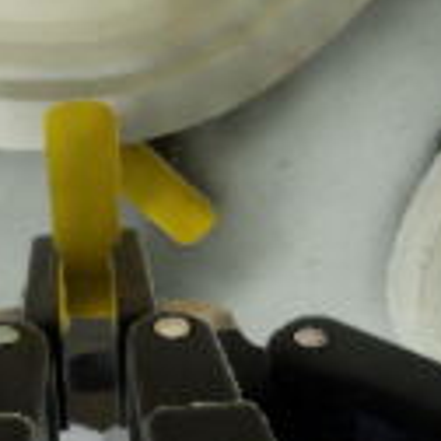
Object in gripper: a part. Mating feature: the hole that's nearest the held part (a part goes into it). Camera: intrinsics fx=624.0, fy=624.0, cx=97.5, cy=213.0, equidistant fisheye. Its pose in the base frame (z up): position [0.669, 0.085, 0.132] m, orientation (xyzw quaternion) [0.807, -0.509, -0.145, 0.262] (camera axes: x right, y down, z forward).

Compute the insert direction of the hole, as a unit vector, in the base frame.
[-0.85, -0.53, 0.00]
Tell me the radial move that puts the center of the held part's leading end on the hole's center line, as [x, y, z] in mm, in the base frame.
[-0.1, 0.2, 6.6]
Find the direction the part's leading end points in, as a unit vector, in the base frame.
[-0.88, -0.47, -0.01]
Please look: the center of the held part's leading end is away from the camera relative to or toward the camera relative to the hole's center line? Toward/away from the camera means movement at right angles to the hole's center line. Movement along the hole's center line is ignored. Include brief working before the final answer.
Leading end at [91, 308], hole at [97, 371]
Gap along the axis ≈ 12.1 mm
Pushed straight in, it lands at [96, 348]
Its miss has a component of 22.5 px away from the camera
Scale that way ≈ 3.43 px/mm
Offset = 22.5 / 3.43 = 6.6 mm
Final answer: away
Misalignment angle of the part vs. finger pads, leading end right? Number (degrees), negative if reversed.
+1
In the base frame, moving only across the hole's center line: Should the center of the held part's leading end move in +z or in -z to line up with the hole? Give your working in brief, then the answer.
Move right ≈ -0.7 mm, along [0.52, -0.85, -0.08]
Move away from the camera ≈ -6.6 mm, along [-0.04, 0.07, -1.00]
z: -0.7 × -0.08 + -6.6 × -1.0 = 6.7 mm
Final answer: +z
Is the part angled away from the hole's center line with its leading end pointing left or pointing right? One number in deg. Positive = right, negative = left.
-4
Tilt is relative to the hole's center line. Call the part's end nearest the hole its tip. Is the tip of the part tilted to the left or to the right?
The tip is tilted to the left.
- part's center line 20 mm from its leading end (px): [86, 231]
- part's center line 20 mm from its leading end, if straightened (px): [79, 231]
